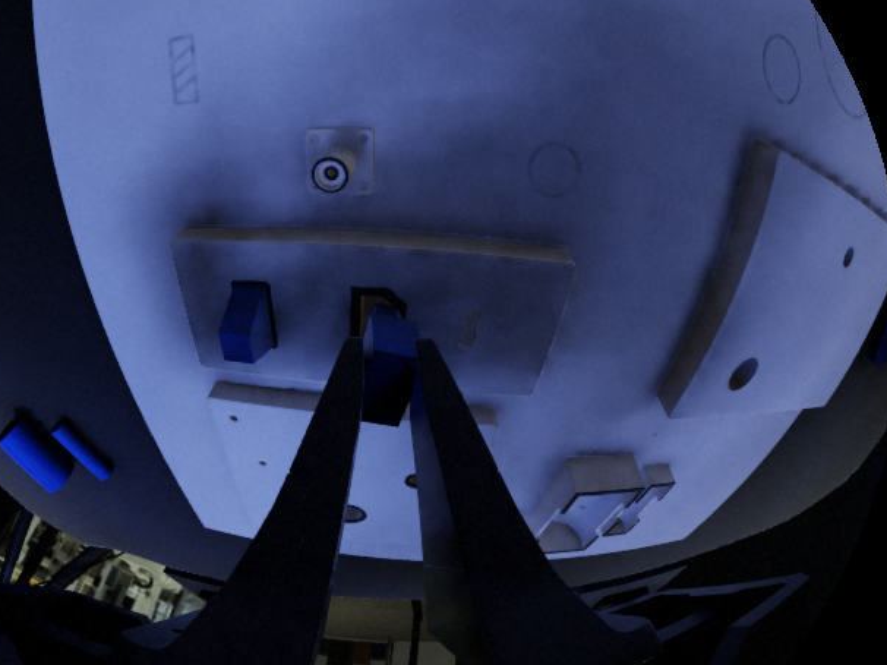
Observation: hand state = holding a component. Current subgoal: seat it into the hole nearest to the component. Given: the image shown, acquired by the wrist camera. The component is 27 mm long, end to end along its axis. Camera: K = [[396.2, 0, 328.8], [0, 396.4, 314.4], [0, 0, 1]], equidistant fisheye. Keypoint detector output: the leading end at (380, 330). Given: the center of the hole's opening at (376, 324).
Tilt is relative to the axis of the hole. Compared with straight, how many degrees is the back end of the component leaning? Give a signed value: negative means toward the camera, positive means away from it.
-5°
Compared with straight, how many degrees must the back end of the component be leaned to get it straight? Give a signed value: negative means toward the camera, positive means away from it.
+5°
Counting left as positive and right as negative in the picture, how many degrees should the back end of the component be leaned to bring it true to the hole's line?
6°
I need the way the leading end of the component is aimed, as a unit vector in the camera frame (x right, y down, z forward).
[0.05, -0.49, 0.87]
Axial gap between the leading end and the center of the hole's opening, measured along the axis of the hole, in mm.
2.7 mm
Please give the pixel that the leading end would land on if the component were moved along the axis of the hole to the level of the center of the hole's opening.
(381, 325)
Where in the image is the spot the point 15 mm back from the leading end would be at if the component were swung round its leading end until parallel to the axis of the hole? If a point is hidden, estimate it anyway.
(376, 365)
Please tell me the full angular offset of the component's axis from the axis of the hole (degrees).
8
